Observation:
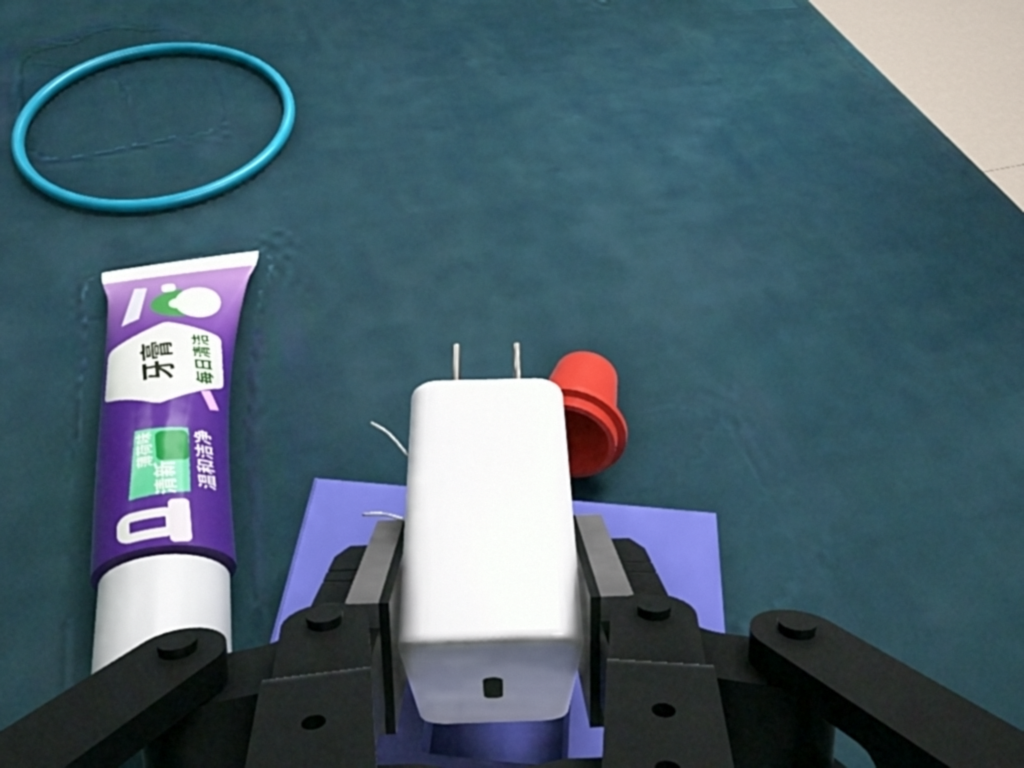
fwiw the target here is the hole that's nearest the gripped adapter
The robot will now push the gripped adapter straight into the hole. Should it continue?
Not yet. Twist the gripped adapter 7° clockwise, as seen from its top. Shift the gripped adapter 3 mm right and 4 mm to the near side. Then push it straight in.
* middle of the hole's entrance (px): (504, 637)
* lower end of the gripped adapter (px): (492, 603)
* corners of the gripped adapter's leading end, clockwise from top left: (436, 503), (544, 500), (558, 721), (430, 725)
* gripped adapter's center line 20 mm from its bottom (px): (491, 565)
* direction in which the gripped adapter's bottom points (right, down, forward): [-0.01, 0.60, 0.80]
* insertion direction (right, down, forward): [-0.02, 0.60, 0.80]
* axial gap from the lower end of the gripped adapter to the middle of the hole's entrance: 11 mm
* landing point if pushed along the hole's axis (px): (492, 620)
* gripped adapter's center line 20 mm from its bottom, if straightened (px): (492, 566)
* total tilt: 1°
